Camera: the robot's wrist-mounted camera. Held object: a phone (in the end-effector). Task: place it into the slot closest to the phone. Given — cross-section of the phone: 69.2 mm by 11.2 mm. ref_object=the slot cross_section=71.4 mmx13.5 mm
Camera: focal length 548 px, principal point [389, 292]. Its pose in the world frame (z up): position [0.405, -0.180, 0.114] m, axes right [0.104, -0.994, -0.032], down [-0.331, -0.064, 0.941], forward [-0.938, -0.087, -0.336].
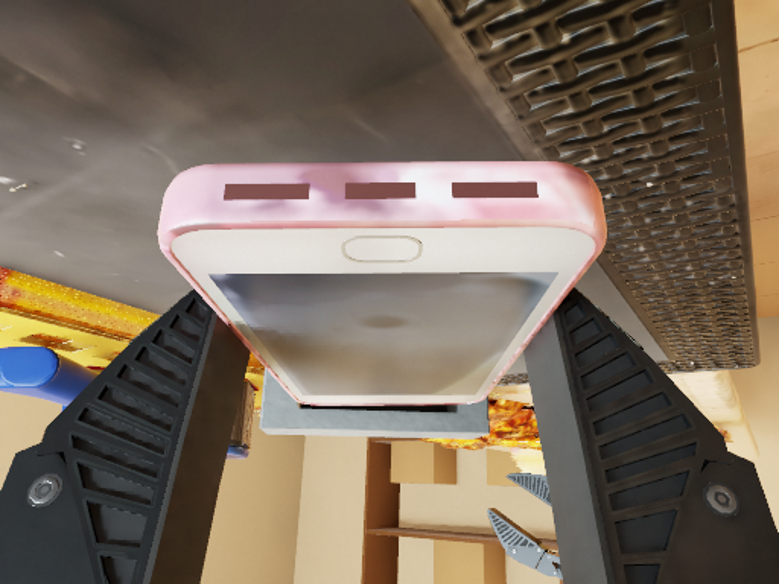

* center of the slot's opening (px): [379, 395]
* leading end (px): [389, 391]
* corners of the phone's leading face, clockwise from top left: [313, 378], [465, 377], [467, 405], [312, 406]
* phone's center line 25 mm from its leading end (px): [388, 376]
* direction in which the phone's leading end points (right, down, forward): [0.01, 0.37, 0.93]
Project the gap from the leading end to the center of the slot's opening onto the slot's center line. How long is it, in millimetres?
Unclear when looking along the axis: probably 30 to 56 mm. A side view would settle it.
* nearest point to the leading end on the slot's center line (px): [387, 380]
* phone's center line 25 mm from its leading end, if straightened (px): [397, 379]
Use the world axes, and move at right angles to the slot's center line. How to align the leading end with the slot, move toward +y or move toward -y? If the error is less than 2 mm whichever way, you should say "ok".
ok
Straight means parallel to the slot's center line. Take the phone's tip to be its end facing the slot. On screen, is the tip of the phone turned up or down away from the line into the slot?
down
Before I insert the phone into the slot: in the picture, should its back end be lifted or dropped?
Dropped
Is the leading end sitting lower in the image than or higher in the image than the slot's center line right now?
lower
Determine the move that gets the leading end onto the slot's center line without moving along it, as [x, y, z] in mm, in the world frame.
[0.0, 0.9, -4.1]
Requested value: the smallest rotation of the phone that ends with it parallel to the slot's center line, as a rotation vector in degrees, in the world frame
[0, -2, -7]
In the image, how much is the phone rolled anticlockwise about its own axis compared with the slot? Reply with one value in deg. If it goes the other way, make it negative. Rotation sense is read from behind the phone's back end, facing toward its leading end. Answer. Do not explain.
+1
